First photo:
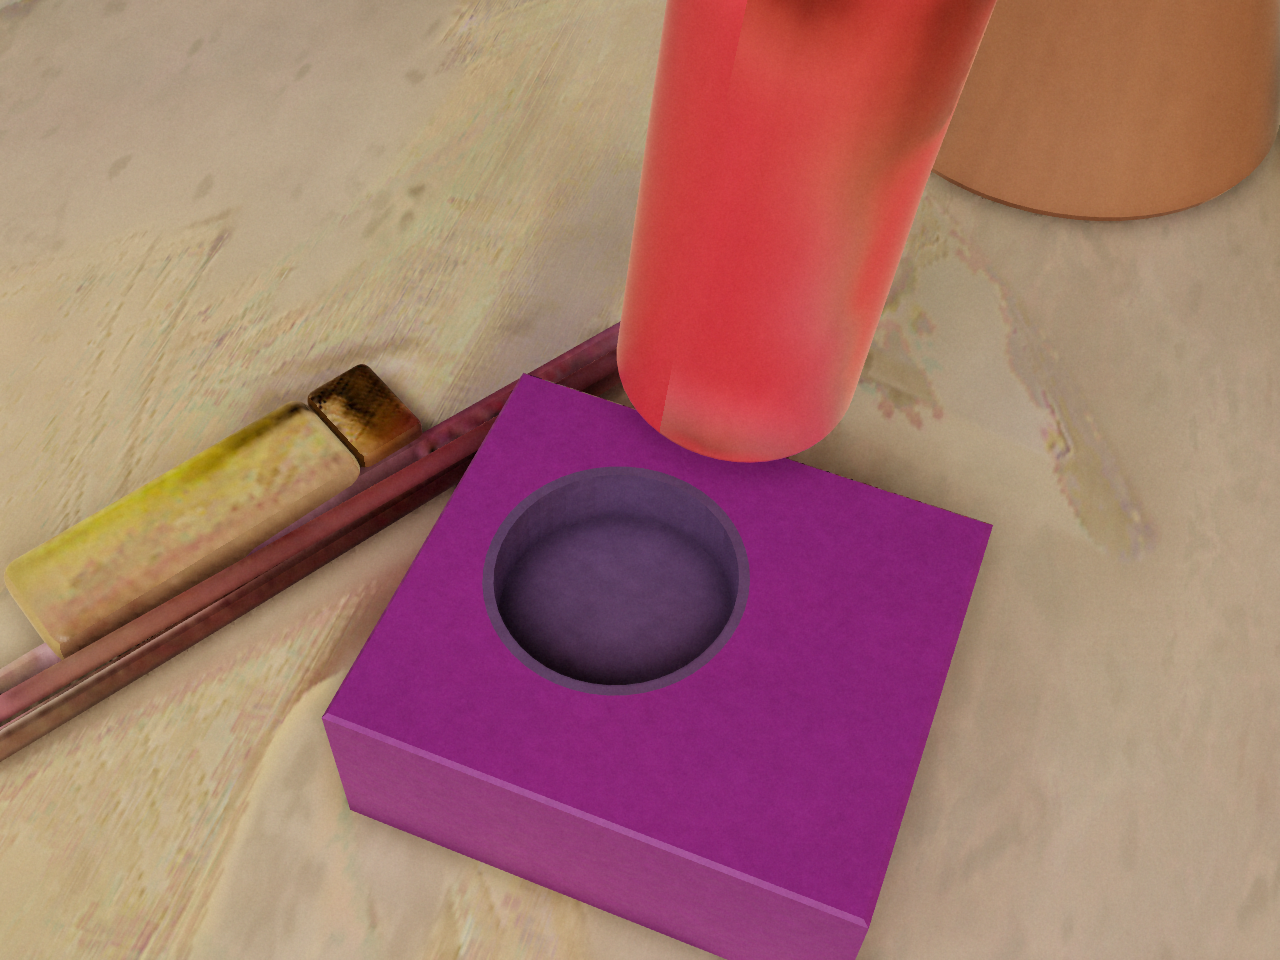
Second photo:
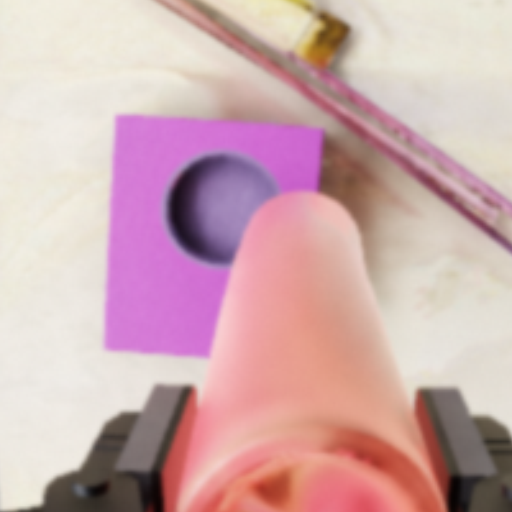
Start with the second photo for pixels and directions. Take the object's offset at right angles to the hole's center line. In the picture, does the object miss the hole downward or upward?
It misses downward in the picture.

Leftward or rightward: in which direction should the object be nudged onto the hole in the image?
Leftward

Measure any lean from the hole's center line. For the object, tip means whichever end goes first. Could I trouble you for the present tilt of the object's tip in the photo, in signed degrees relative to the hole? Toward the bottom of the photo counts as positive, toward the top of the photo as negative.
-5°
